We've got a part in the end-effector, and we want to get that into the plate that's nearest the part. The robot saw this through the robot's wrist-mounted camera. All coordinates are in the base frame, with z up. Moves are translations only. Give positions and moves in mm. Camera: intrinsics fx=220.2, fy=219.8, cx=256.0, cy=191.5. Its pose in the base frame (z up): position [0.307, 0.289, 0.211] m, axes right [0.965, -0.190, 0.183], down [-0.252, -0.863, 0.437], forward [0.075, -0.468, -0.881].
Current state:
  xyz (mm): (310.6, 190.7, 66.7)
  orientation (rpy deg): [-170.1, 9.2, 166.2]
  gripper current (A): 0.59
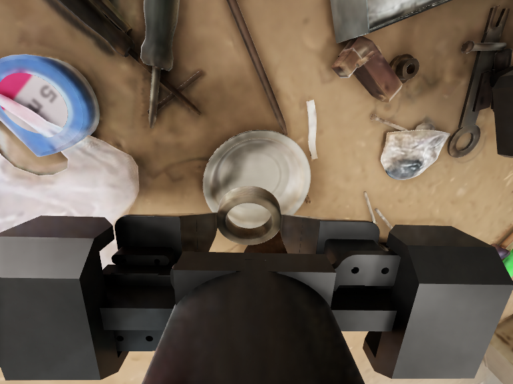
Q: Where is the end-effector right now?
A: (310.6, 190.7, 66.7)
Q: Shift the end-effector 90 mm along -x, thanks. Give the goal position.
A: (220.6, 190.7, 66.7)
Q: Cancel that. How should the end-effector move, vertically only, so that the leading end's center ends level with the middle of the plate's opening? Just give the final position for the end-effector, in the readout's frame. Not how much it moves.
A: (310.6, 190.7, 28.8)
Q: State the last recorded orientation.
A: [-170.1, 9.2, 166.2]
